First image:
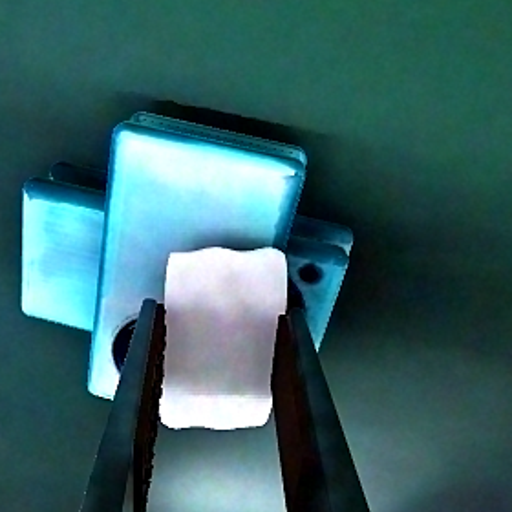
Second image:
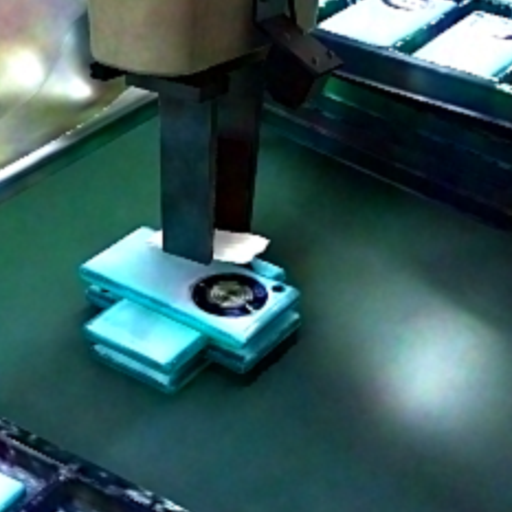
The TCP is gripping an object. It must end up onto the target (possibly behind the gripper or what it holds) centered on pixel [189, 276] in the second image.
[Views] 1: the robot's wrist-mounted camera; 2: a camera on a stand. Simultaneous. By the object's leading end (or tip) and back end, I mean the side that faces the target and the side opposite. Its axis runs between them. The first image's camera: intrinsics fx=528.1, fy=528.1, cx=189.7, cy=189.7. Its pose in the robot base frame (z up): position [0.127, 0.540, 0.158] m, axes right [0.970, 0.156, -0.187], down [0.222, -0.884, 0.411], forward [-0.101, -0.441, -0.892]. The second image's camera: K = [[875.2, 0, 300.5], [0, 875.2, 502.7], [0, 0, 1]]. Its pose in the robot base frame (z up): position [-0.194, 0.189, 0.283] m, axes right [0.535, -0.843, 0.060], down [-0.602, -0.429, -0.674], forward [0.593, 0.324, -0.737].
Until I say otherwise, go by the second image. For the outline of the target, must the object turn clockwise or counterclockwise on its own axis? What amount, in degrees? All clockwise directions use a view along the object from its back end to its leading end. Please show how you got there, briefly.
Across its leading end, its midline runs from [158, 236] to [261, 256]
Matched to the target, that would run from [162, 234] to [257, 258]
So it's rolled about 6° counterclockwise
Final answer: clockwise, 6°

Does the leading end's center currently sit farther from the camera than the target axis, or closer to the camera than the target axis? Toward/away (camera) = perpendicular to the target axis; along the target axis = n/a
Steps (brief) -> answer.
The second image: leading end at [208, 245], target at [189, 276]
The first image: leading end at [221, 339], target at [178, 300]
Let g be the gap along the axis, d the offset away from the second image's camera, and s the offset to the right in the second image
s ≈ 10.5 mm
In the second image it looks 15.5 mm out along the axis: 0.84 g + 0.55 d - 0.01 s = 15.5
In the first image it looks 6.3 mm out along the axis: 0.62 g - 0.55 d + 0.56 s = 6.3
Solving: g = 11.0 mm, d = 11.6 mm
Final answer: farther

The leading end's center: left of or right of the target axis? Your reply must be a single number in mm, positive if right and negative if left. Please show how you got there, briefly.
Leading end at [208, 245], target at [189, 276]
Gap along the axis ≈ 11.0 mm
Pushed straight on, it lands at [209, 264]
Its miss has a component of 20.2 px right
Scale that way ≈ 1.92 px/mm
Offset = 20.2 / 1.92 = 10.5 mm
Final answer: 10.5

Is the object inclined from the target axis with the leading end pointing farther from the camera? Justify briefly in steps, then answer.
Leading end at [208, 245]
10 mm back along its center line: [207, 226]
If it were straight, that would be at [208, 228]
The difference has a component of 2.0 px farther from the camera
At about 1.03 px/mm, that's 2.0 / 1.03 = 1.9 mm
Its back end leans asin(1.9 / 10) = 11° that way, so its leading end points closer to the camera
Final answer: no
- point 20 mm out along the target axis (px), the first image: [164, 343]
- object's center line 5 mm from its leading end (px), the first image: [222, 349]
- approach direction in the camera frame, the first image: [0.19, -0.41, 0.89]
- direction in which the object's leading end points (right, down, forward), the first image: [0.03, -0.31, 0.95]
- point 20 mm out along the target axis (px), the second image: [187, 242]
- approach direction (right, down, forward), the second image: [-0.06, 0.67, 0.74]
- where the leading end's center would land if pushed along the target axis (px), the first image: [226, 315]
